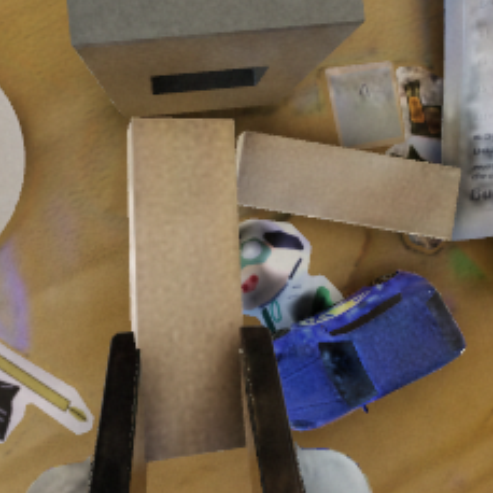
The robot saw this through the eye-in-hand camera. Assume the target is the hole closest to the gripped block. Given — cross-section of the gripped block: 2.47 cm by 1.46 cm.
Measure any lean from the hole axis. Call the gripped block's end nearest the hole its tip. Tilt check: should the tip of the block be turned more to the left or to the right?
left

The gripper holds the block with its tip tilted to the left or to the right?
The tip is tilted to the right.

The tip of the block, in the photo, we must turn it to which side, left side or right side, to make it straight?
left

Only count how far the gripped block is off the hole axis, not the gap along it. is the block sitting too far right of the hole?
no

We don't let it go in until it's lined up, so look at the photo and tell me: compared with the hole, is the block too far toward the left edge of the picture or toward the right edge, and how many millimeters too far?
Toward the left edge, 8 mm

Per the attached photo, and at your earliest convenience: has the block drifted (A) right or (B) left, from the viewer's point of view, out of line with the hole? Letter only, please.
B

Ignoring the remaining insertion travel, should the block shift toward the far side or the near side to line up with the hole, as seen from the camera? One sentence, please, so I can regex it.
It should shift toward the far side.

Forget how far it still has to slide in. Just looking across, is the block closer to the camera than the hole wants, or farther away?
closer

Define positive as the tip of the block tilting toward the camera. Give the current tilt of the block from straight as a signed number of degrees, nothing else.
-4
